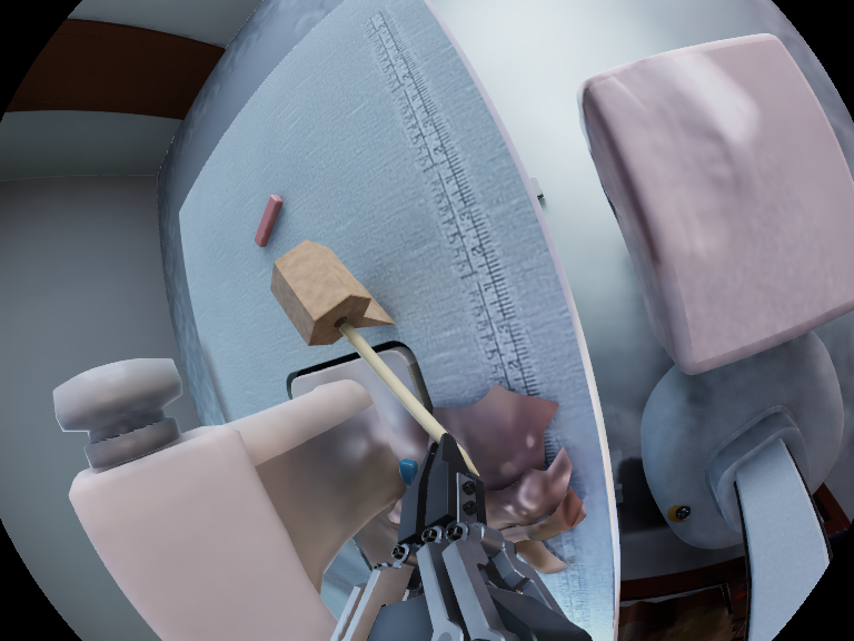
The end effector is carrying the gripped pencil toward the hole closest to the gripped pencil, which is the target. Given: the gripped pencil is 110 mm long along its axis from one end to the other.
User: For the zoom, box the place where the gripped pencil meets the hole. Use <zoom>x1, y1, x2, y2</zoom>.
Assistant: <zoom>300, 270, 420, 390</zoom>
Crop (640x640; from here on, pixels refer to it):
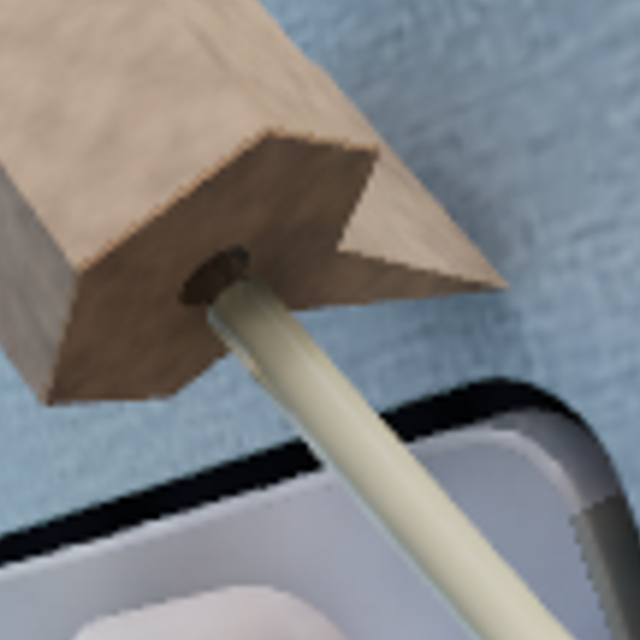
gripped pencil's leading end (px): x=234, y=300
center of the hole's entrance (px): x=214, y=277
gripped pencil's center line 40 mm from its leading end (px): x=475, y=585
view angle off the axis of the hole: 66 degrees
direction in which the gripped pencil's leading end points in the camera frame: [-0.67, -0.70, 0.24]
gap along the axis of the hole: 0.5 mm
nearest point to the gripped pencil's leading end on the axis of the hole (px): x=216, y=280
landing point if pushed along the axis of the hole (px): x=232, y=297

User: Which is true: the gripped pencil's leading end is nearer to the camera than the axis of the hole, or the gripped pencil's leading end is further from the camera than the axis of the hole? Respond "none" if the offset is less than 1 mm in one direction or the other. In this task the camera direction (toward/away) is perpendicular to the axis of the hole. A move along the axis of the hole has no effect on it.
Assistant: further

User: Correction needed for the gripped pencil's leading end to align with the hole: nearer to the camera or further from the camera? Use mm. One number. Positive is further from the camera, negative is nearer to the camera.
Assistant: -6.8

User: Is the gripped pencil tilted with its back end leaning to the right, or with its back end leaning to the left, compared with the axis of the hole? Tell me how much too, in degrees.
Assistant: right, 1 degree

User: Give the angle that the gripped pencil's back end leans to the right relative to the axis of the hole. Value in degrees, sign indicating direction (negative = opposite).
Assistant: 1
